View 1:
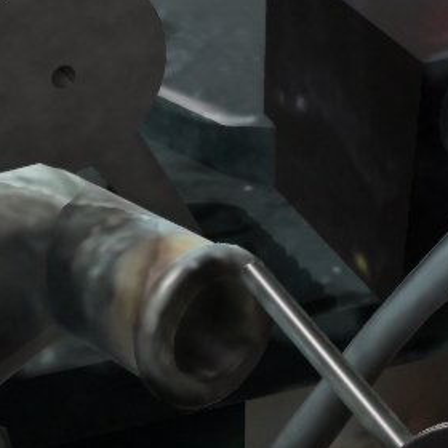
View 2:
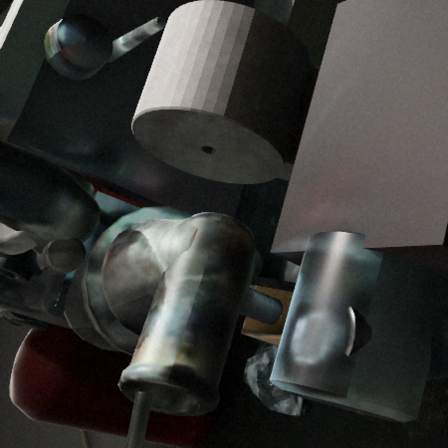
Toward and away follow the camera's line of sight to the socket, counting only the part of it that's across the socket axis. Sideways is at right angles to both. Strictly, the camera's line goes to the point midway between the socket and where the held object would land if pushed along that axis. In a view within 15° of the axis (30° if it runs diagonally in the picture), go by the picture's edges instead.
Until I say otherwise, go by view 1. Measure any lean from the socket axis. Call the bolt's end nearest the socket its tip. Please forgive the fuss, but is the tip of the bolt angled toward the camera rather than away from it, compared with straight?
Yes
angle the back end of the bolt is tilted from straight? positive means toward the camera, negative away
-5°
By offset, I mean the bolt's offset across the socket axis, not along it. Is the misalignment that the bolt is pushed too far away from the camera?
Yes
